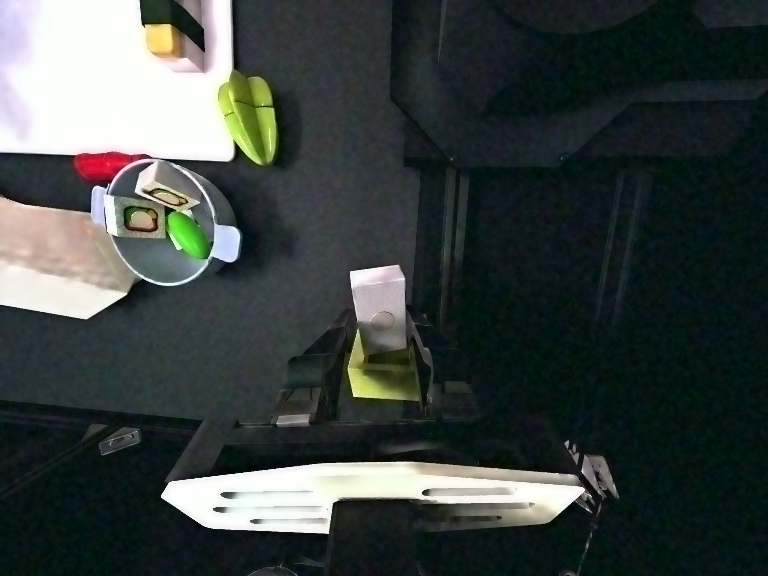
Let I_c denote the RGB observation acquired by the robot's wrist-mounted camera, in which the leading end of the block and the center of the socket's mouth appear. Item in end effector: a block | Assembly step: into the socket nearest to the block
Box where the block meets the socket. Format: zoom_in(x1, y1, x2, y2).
zoom_in(300, 250, 440, 390)
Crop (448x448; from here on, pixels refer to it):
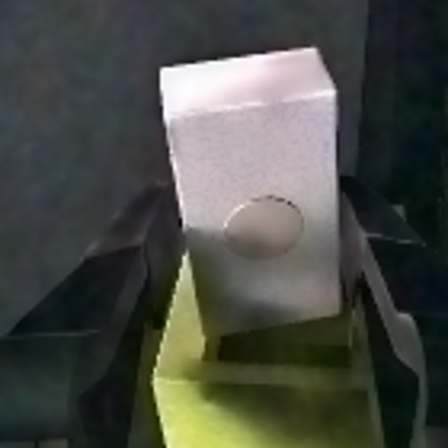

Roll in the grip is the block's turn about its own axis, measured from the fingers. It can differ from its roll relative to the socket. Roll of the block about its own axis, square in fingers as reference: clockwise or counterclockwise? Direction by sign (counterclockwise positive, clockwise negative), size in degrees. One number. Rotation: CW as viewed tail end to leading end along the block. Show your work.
Across its leading end, its midline runs from x=199, y=310 to x=332, y=287
Square in the fingers, that would run from x=199, y=302 to x=334, y=295
So it's rolled about 9° counterclockwise
So: 9

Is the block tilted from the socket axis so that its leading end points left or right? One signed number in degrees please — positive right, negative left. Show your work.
Leading end at x=266, y=298
50 mm back along its center line: x=252, y=150
If it were straight, that would be at x=256, y=149
The difference has a component of 4.2 px left
At about 4.33 px/mm, that's 4.2 / 4.33 = 1.0 mm
Its tail end leans asin(1.0 / 50) = 1° that way, so its leading end points right
So: 1

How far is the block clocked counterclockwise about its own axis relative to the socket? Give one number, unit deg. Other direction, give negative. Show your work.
Across its leading end, its midline runs from x=199, y=310 to x=332, y=287
Matched to the socket, that would run from x=200, y=297 to x=334, y=300
So it's rolled about 15° counterclockwise
So: 15

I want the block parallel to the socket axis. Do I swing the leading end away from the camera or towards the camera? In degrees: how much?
0°

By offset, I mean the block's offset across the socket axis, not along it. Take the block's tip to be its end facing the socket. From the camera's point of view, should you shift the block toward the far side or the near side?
The near side

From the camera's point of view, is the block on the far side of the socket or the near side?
The far side

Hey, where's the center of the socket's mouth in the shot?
x=279, y=331

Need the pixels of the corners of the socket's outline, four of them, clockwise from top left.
x=214, y=297, x=351, y=302, x=351, y=368, x=201, y=361

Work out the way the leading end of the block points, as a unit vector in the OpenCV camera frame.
[0.07, 0.82, 0.57]

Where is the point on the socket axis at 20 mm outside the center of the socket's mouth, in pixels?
x=276, y=276

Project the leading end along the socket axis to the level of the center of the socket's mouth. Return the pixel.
x=267, y=302

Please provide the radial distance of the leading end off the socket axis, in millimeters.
10.3
